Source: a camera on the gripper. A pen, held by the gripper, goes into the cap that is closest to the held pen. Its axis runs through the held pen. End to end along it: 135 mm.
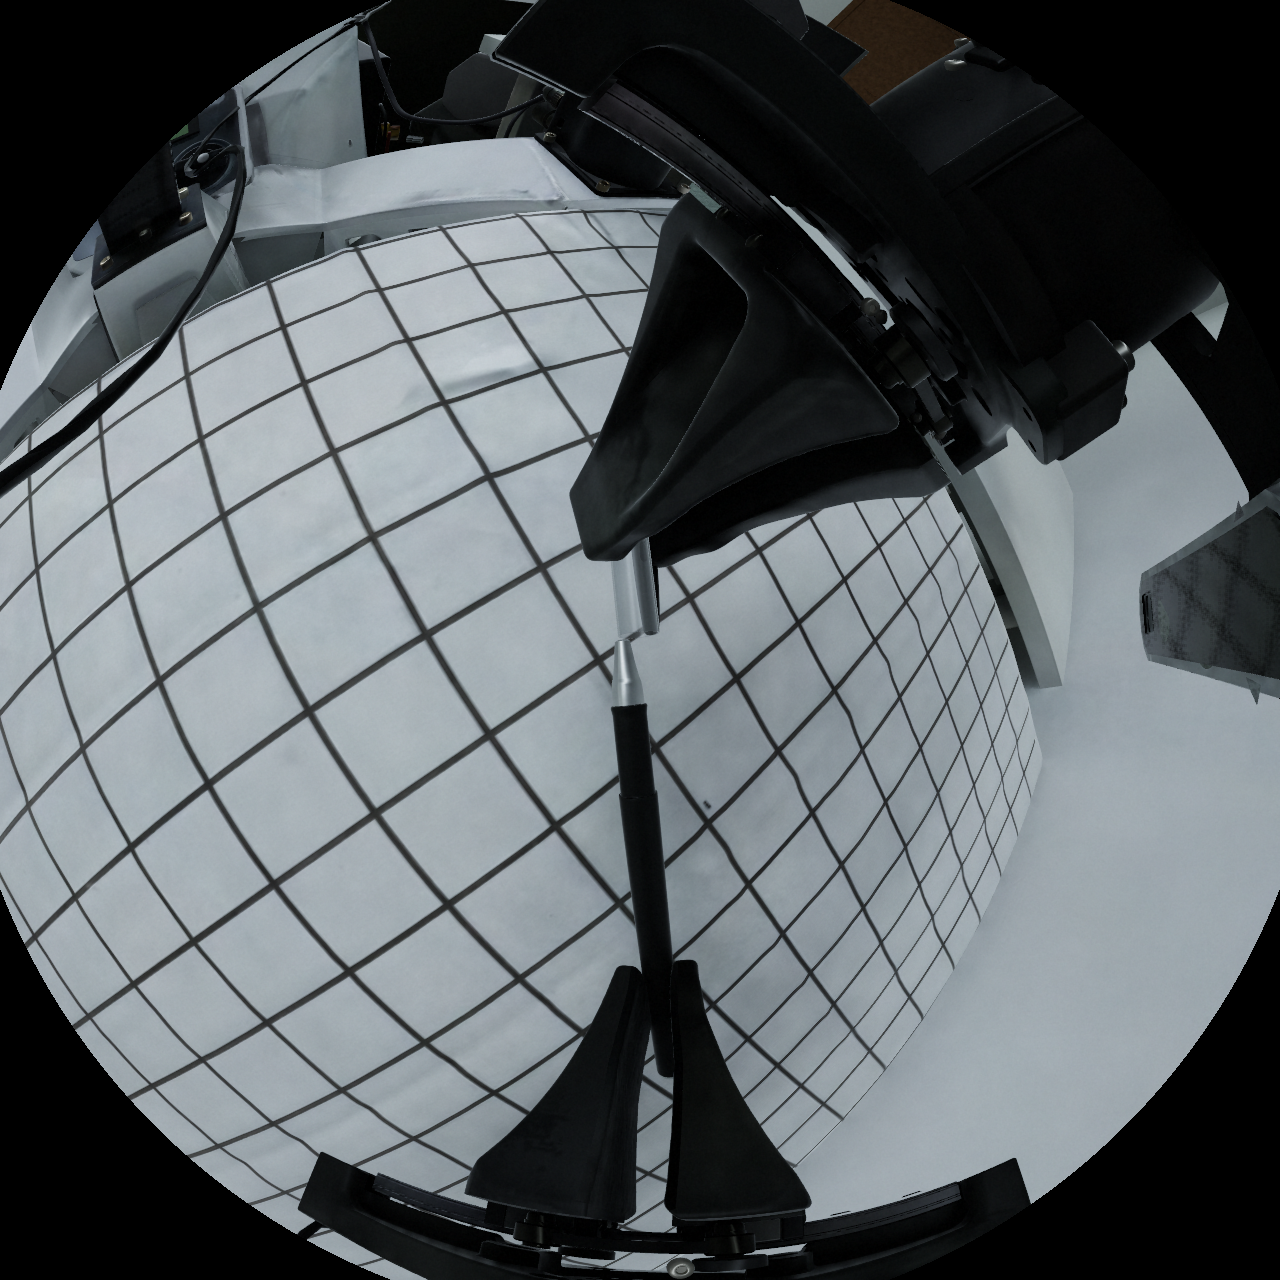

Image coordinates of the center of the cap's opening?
(639, 634)
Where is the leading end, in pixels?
(622, 640)
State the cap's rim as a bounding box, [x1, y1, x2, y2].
[619, 631, 658, 638]
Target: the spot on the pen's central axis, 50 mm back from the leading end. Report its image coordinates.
(643, 844)
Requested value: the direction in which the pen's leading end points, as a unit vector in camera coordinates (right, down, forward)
[-0.10, -0.99, 0.06]
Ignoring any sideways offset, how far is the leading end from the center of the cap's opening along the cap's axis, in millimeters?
0.5 mm
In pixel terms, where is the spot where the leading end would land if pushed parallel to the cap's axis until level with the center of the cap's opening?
(622, 638)
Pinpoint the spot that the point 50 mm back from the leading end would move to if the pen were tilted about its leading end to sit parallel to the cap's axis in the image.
(645, 848)
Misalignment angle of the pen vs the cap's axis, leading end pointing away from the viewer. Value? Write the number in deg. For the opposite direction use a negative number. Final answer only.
-4
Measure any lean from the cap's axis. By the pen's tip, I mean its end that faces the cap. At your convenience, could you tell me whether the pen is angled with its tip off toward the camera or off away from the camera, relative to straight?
Toward
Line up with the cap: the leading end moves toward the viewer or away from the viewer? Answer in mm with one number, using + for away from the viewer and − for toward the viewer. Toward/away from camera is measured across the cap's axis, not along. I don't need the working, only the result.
-2.3
